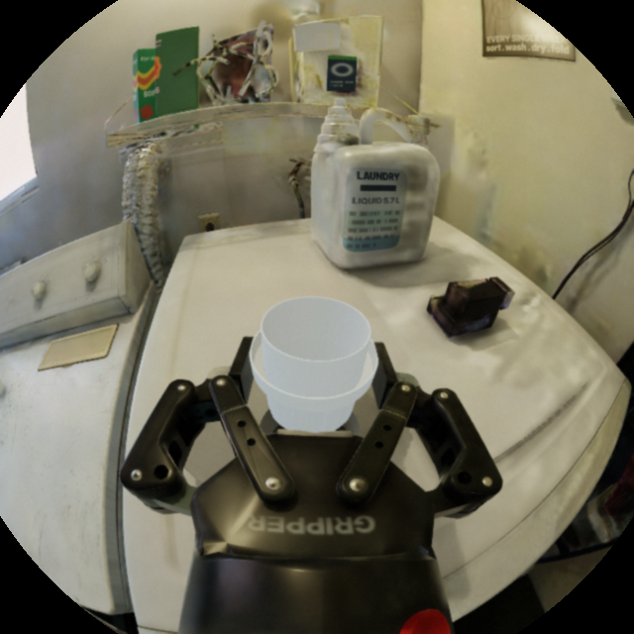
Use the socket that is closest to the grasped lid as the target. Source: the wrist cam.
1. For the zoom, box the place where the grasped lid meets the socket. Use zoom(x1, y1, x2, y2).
zoom(190, 260, 480, 550)
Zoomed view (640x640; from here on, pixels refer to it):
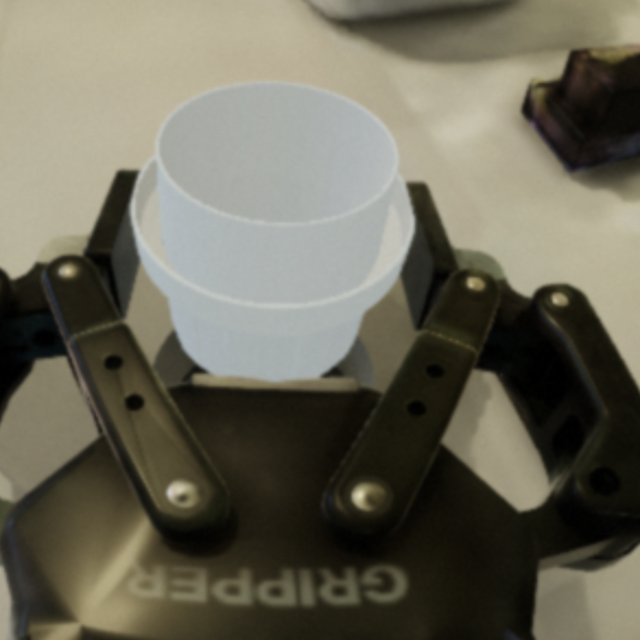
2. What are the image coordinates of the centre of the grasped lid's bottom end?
[265, 311]
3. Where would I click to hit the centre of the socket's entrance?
[262, 383]
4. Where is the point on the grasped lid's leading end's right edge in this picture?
[357, 309]
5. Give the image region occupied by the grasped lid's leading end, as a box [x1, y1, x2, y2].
[172, 246, 357, 390]
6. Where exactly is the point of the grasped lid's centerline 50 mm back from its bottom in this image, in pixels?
[274, 189]
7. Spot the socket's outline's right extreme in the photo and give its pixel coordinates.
[375, 375]
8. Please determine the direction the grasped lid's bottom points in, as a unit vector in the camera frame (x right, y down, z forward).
[-0.06, 0.83, 0.55]
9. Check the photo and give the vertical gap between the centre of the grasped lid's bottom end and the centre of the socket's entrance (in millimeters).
5 mm
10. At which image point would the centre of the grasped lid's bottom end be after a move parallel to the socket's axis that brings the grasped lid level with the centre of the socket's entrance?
[265, 319]
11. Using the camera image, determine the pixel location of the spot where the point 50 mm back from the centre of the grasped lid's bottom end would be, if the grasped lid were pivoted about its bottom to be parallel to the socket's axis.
[261, 203]
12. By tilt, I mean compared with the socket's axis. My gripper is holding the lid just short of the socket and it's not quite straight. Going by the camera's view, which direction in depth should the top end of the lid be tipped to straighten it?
Toward the camera
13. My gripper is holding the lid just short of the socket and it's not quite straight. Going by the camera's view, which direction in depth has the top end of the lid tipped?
Away from the camera
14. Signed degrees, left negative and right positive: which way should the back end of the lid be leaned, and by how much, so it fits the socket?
-4°
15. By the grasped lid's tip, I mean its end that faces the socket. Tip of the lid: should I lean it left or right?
Right.
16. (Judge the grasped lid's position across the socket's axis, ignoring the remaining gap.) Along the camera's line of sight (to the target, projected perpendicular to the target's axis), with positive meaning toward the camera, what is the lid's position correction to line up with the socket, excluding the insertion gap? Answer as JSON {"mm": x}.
{"mm": 23}
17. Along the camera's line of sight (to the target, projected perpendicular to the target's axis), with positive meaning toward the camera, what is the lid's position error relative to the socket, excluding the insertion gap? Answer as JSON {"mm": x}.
{"mm": -23}
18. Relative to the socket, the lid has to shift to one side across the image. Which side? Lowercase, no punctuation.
left
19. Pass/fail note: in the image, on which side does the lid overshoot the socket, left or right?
Right
